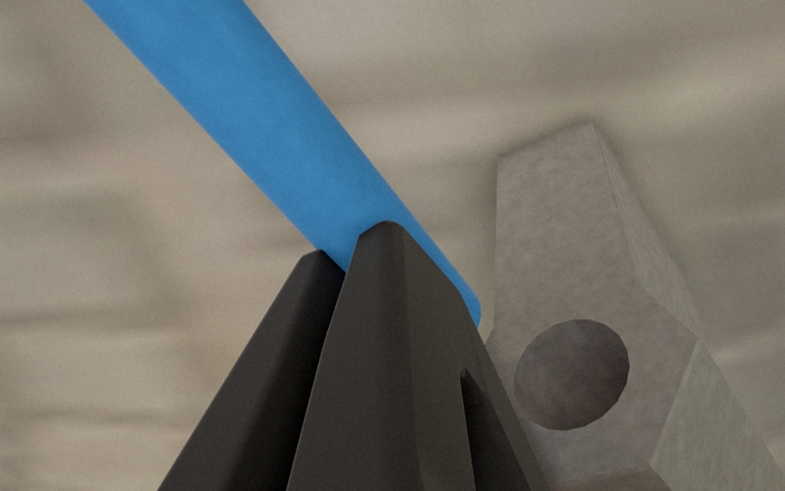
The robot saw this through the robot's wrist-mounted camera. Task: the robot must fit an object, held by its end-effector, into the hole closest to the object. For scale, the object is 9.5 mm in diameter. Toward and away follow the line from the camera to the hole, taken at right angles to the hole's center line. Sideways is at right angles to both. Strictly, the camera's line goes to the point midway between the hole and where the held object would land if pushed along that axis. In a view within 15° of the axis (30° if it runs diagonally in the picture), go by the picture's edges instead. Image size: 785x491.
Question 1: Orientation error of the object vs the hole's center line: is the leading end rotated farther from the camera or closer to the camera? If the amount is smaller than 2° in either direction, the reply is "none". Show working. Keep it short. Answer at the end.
If it were straight, the object would be seen about 43° from end-on
It's seen about 39° from end-on
Its tail end leans 43 - 39 = 4° closer to the camera, so its leading end points farther from the camera
Answer: Farther
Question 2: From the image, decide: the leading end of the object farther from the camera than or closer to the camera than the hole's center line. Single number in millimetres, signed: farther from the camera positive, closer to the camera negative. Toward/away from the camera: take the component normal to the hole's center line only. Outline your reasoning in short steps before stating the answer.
Leading end at (445, 324), hole at (569, 372)
Gap along the axis ≈ 9.4 mm
Pushed straight in, it lands at (483, 362)
Its miss has a component of 66.3 px farther from the camera
Scale that way ≈ 7.02 px/mm
Offset = 66.3 / 7.02 = 9.4 mm
Answer: 9.4
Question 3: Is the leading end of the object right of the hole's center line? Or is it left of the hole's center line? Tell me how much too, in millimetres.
6.4 mm left
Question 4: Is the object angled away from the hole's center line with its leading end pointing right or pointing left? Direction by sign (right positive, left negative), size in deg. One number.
-3
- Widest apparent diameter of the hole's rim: 123 px
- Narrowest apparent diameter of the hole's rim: 102 px
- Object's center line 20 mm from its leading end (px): (359, 224)
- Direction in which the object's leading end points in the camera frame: [0.46, 0.54, 0.71]
